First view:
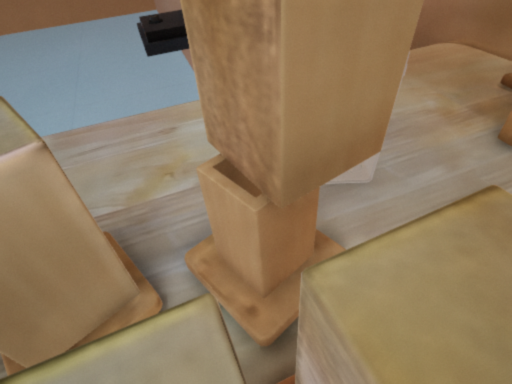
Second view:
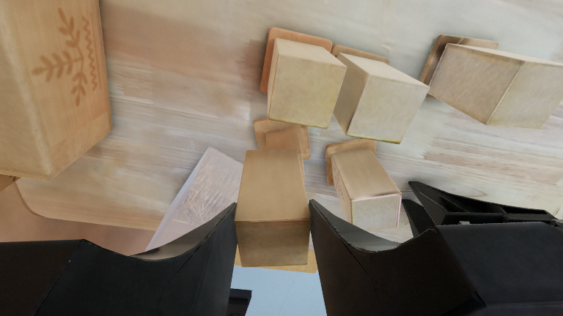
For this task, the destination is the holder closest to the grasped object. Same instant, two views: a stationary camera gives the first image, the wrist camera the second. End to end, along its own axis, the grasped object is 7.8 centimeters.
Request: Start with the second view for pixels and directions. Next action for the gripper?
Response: Turn the grasped object 8° counterclockwise, as seen from its tail end. Move the grasped object 12.2 mm right and 2.7 mm away from the camera. Then slide it straight on.

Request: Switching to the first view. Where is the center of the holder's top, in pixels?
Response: (258, 164)

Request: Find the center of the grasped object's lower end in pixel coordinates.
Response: (290, 145)

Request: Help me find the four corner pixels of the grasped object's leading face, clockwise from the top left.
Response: (206, 141), (296, 102), (382, 151), (281, 210)

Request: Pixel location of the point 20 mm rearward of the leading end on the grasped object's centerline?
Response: (291, 91)

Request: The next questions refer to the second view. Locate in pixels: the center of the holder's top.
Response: (286, 170)

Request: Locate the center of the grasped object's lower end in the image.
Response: (272, 170)

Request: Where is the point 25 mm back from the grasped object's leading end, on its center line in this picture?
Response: (272, 188)

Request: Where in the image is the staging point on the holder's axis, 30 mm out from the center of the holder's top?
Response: (288, 192)

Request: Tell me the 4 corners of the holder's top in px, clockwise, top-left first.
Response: (265, 158), (302, 152), (305, 181), (271, 186)

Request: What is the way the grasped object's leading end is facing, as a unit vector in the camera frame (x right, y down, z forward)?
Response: [-0.05, -0.52, 0.85]

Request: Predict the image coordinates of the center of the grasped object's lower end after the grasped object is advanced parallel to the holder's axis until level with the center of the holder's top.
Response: (272, 168)

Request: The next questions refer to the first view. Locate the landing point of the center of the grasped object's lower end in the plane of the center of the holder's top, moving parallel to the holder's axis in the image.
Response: (290, 153)
